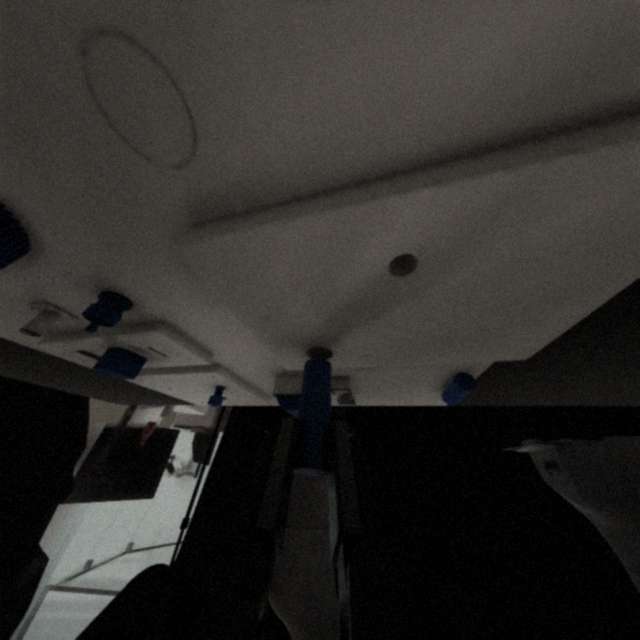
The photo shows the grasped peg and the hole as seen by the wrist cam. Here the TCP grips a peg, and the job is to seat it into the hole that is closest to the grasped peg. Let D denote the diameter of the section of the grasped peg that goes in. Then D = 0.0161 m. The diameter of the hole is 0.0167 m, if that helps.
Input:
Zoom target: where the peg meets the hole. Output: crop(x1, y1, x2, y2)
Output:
crop(220, 320, 410, 510)
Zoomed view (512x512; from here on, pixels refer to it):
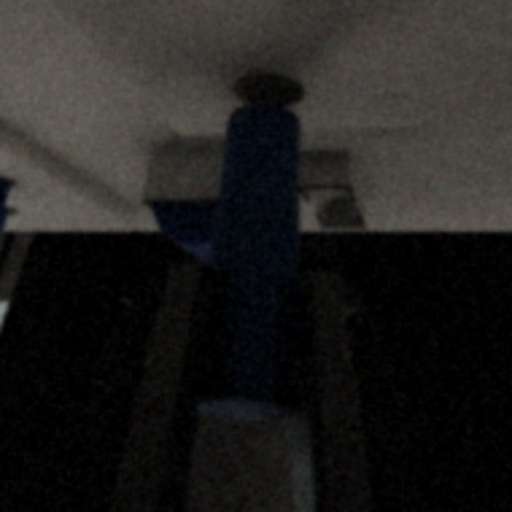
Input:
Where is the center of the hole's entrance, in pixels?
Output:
(268, 91)
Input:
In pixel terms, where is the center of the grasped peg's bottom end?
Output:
(264, 123)
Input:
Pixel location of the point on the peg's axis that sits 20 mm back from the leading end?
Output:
(258, 212)
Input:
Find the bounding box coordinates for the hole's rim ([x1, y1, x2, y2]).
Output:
[232, 73, 304, 107]
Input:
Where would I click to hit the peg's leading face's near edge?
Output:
(265, 100)
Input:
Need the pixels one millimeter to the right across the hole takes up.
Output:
4.3
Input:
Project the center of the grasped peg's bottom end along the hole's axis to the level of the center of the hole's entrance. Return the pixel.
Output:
(266, 87)
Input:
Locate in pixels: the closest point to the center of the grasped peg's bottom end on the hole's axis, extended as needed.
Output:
(266, 127)
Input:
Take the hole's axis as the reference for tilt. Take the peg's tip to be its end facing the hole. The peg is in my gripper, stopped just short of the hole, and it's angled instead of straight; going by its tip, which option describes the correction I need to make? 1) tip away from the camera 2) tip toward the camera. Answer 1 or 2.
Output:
2
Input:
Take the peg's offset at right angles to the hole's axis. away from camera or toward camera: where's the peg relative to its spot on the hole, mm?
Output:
toward camera, 2.1 mm
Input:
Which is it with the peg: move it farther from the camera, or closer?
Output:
Move it farther from the camera, 2.1 mm.
